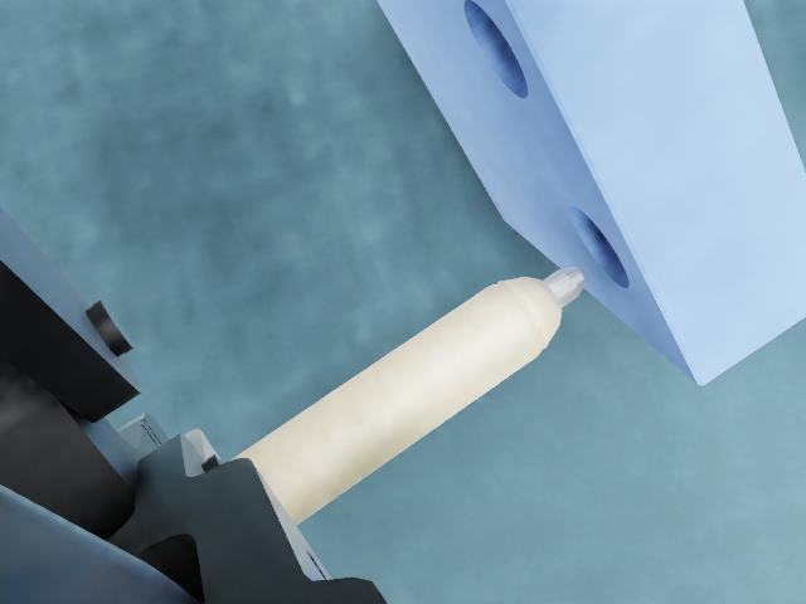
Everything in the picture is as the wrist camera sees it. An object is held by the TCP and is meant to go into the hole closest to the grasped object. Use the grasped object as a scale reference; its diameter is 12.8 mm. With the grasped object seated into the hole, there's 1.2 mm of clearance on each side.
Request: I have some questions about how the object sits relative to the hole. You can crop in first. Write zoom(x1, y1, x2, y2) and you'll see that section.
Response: zoom(310, 120, 750, 560)
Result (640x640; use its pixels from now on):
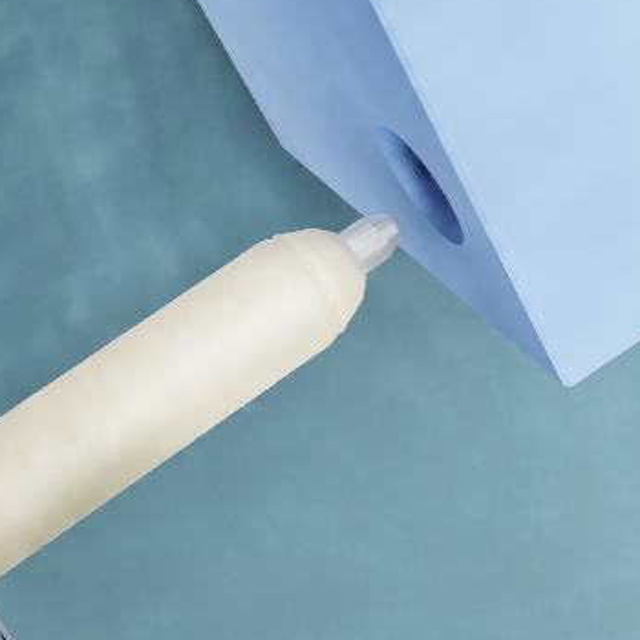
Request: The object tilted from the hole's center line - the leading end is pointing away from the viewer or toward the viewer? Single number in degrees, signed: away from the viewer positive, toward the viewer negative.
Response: 11
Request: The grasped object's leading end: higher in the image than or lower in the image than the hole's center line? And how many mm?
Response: lower, 2 mm
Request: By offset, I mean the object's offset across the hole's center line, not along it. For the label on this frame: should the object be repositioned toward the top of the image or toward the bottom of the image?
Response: Top
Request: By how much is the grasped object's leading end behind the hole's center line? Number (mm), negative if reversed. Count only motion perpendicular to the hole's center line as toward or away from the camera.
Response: 0
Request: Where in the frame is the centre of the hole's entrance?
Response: x=419, y=185
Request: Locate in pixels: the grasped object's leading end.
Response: x=392, y=225
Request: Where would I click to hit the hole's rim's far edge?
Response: x=407, y=193
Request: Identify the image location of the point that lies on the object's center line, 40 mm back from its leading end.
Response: x=78, y=441
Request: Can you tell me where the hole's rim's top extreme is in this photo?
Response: x=377, y=126
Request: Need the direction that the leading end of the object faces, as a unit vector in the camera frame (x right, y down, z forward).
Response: [0.82, -0.54, 0.19]
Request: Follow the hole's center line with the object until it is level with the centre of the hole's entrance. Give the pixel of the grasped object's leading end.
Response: x=430, y=200
